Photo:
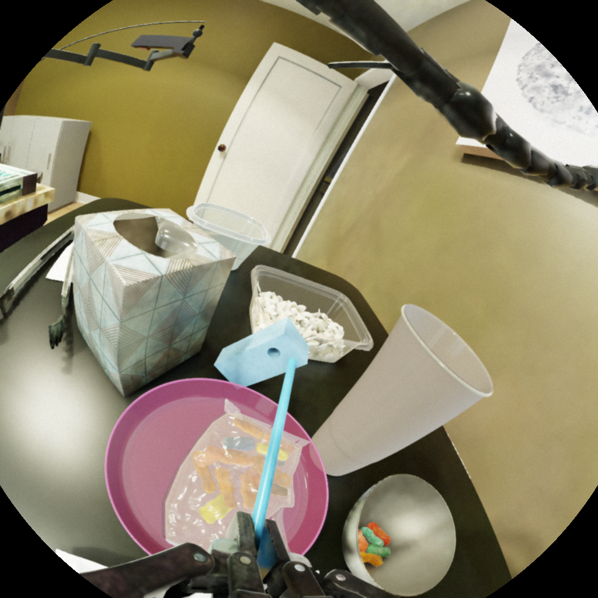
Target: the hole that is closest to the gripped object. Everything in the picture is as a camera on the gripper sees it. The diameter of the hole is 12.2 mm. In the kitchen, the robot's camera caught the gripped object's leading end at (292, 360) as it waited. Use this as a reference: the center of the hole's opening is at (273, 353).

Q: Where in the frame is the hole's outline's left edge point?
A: (267, 351)

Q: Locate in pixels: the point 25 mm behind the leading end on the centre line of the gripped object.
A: (288, 381)

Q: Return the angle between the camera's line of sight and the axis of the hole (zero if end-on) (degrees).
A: 41

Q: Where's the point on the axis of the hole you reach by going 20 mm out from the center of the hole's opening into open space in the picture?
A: (269, 367)

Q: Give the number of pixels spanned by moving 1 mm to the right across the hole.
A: 1.1

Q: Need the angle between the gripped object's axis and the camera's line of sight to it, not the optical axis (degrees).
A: 44

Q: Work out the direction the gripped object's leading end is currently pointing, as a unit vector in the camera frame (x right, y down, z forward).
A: [0.12, -0.48, 0.87]

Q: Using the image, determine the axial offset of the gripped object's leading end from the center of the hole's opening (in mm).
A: 11.5

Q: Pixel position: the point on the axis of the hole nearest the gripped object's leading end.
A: (271, 360)

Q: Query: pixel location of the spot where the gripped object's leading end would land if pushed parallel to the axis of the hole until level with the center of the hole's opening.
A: (294, 352)

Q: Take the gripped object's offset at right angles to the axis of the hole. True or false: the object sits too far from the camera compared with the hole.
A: False

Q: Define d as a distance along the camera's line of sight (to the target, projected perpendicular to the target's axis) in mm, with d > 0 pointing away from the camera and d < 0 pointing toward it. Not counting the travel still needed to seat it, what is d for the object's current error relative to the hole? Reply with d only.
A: -6.8

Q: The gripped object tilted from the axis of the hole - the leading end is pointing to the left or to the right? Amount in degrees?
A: 1° right

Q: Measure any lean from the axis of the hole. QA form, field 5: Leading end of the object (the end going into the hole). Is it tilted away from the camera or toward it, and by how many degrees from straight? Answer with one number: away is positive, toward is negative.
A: -3°

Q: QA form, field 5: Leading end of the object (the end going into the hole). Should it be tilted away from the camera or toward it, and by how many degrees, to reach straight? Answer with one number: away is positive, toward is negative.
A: 3°
